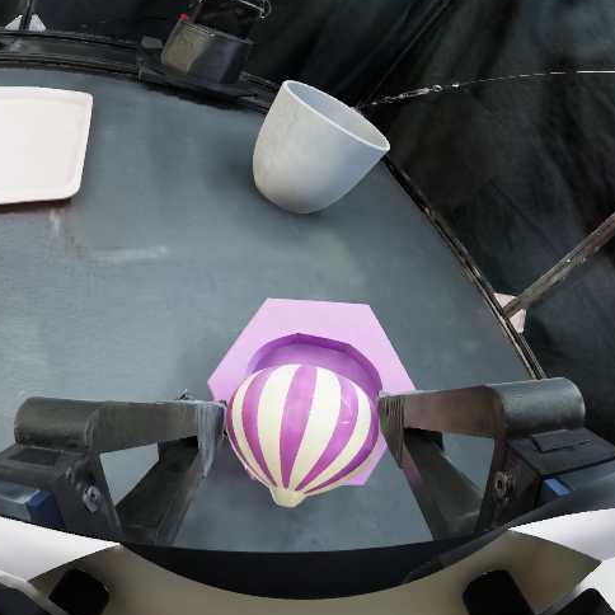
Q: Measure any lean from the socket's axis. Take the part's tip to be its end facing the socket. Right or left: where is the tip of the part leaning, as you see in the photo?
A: right
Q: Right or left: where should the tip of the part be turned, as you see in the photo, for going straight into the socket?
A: left
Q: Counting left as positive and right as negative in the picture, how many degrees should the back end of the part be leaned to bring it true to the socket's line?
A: -1.9°
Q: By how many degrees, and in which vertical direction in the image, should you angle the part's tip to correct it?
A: 17.0° up
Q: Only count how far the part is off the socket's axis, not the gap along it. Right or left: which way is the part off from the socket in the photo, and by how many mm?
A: Left, 5 mm
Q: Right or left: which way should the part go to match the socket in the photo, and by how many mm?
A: Right, 5 mm
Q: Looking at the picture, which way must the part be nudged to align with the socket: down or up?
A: Up
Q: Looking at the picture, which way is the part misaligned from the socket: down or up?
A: Down
